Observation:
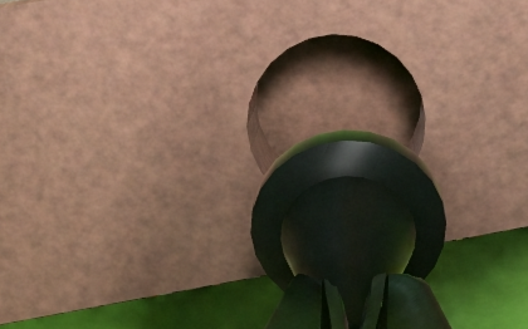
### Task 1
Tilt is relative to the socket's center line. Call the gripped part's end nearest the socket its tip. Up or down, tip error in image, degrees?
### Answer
Up 15°
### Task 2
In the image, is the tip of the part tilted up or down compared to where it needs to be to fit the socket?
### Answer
up
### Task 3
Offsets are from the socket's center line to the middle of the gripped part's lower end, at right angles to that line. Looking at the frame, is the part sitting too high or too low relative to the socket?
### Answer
Too low
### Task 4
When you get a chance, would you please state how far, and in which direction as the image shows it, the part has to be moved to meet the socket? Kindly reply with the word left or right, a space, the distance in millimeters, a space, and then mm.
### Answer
left 1.7 mm
